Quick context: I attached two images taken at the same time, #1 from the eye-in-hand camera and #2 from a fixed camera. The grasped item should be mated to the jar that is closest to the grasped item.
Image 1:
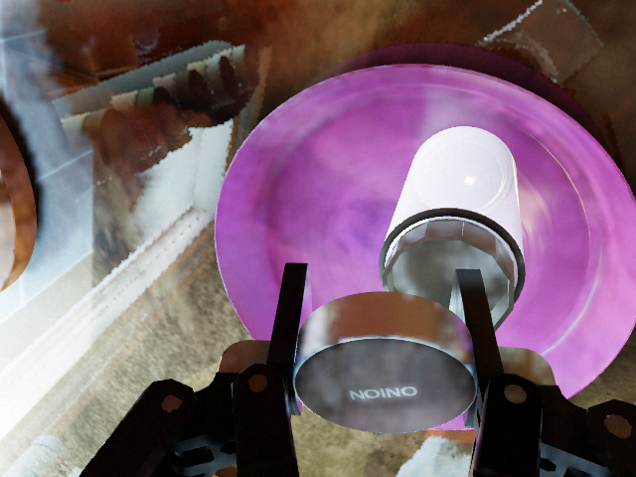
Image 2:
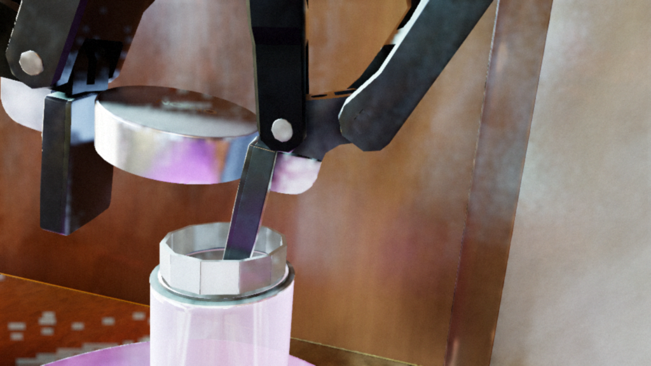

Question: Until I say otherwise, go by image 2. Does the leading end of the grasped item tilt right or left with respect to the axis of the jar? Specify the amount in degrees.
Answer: left, 5.8 degrees
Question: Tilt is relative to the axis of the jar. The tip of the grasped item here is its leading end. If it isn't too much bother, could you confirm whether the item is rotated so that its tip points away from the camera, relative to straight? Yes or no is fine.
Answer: Yes
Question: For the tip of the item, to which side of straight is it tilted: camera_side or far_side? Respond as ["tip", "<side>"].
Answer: ["tip", "far_side"]
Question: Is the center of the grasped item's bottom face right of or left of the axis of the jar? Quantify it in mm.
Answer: left, 13 mm
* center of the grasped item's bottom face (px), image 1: (383, 346)
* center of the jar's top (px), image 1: (445, 292)
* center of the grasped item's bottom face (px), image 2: (182, 149)
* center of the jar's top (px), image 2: (226, 238)
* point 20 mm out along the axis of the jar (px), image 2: (228, 175)
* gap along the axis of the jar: 27 mm
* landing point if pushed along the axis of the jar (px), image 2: (181, 236)
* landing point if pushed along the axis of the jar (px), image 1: (399, 288)
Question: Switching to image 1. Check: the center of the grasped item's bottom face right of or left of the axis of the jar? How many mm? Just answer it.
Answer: left, 13 mm
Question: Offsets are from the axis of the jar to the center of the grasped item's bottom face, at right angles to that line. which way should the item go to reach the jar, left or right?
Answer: right
